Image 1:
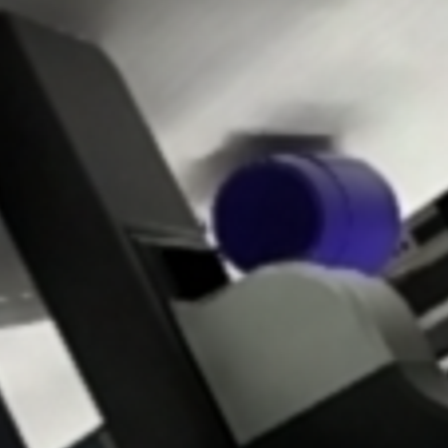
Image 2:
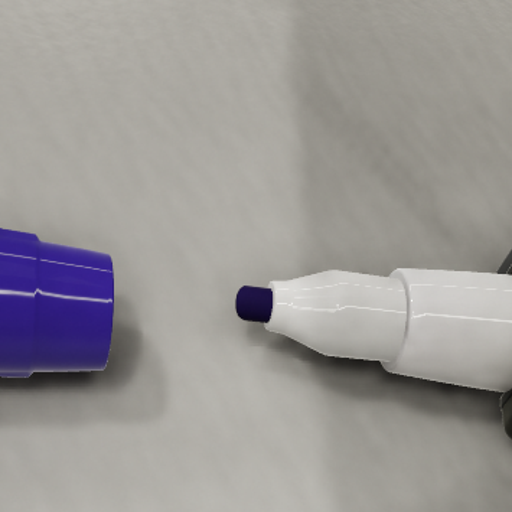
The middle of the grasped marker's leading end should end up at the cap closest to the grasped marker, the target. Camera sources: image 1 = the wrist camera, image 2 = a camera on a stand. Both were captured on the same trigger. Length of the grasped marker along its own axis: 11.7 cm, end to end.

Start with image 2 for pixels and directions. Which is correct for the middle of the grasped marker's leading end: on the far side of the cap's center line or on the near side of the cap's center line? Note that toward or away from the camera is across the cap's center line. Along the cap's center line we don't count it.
Far side
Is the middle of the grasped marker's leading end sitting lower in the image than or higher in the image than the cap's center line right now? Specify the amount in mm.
Higher, 2.9 mm
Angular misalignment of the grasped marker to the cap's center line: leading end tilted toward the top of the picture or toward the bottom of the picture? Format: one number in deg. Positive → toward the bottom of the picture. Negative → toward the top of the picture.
-1
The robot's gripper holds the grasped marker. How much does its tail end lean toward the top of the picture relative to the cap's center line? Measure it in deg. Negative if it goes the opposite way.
-1
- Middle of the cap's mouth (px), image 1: (266, 219)
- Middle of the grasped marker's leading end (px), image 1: (197, 235)
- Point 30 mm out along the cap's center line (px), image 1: (168, 216)
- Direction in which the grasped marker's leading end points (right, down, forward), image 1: [0.38, -0.01, 0.92]
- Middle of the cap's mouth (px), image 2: (106, 312)
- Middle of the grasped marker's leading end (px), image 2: (233, 301)
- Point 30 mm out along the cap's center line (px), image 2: (350, 333)
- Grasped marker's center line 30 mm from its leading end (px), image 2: (450, 326)
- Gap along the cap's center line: 15.0 mm
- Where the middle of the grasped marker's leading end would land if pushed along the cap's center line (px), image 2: (105, 288)
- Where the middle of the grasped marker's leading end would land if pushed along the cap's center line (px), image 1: (243, 235)
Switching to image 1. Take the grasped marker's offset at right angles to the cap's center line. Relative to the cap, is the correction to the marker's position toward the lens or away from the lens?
Toward the lens
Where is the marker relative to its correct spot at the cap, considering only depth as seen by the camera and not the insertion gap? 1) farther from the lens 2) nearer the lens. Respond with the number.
1
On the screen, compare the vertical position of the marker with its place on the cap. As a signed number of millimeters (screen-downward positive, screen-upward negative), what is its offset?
+2.0 mm
